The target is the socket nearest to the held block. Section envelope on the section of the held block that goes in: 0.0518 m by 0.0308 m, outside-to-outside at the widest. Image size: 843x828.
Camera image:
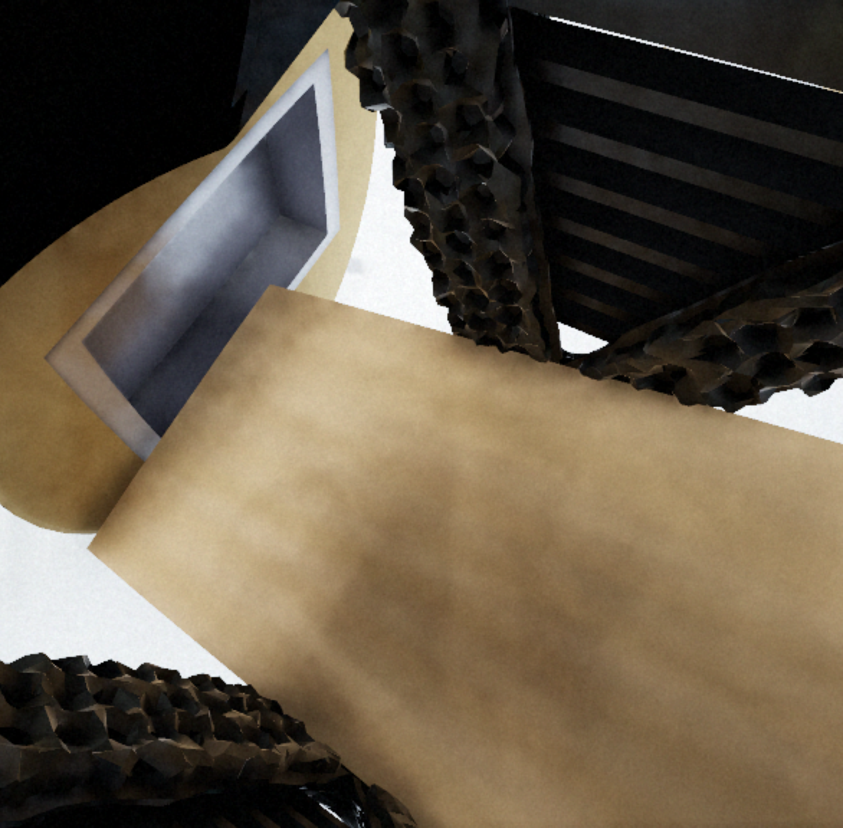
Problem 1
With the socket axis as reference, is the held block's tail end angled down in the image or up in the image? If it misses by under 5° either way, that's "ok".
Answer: ok

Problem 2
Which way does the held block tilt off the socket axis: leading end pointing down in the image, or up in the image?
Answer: down

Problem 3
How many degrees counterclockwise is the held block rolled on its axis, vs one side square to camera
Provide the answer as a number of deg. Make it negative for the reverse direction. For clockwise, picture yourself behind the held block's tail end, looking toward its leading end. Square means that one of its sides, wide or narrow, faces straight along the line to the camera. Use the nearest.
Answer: -8

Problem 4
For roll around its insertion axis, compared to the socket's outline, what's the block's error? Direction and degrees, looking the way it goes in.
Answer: Counterclockwise 6°

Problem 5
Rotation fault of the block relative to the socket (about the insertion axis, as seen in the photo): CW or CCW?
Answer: CCW

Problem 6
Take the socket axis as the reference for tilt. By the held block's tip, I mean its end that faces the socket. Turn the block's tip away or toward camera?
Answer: toward

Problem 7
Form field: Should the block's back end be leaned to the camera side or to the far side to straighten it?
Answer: The back end should be leaned 16° to the far side.

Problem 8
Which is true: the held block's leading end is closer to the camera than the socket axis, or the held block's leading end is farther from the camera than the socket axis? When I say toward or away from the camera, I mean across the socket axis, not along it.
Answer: farther

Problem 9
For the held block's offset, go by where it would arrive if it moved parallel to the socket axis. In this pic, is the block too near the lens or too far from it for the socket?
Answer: Too far
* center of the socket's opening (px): (235, 274)
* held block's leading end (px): (228, 445)
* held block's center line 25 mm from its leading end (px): (338, 502)
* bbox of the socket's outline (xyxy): [78, 79, 328, 446]
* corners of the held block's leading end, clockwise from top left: (267, 282), (330, 374), (194, 589), (82, 547)
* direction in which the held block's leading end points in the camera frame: [-0.77, -0.33, 0.54]
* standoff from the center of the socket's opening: 6.3 mm
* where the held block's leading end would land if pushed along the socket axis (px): (201, 429)
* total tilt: 16°
